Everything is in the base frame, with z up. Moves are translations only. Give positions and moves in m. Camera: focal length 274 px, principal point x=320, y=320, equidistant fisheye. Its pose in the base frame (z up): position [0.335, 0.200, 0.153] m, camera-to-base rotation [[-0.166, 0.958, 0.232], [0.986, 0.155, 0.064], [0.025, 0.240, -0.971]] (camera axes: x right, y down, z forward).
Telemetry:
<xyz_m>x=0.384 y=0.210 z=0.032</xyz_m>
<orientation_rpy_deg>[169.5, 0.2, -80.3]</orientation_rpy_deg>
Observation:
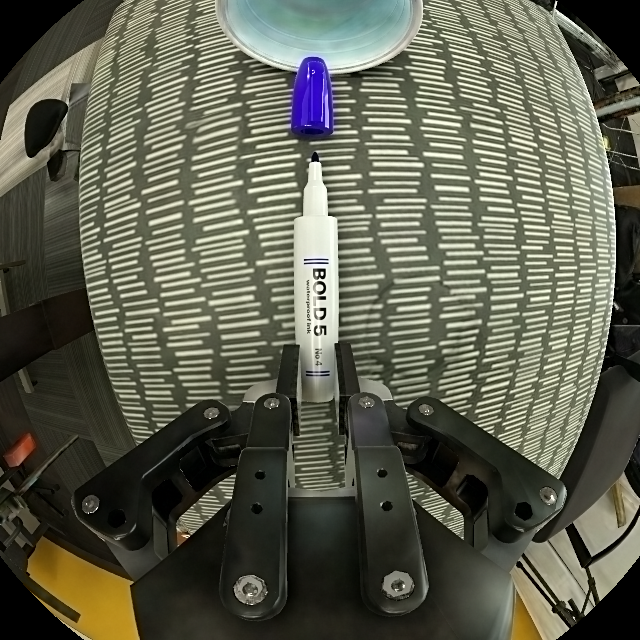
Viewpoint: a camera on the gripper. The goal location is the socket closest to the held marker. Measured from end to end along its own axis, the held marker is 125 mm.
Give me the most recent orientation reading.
[169.5, 0.2, -80.3]

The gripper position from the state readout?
x=0.384 y=0.210 z=0.032
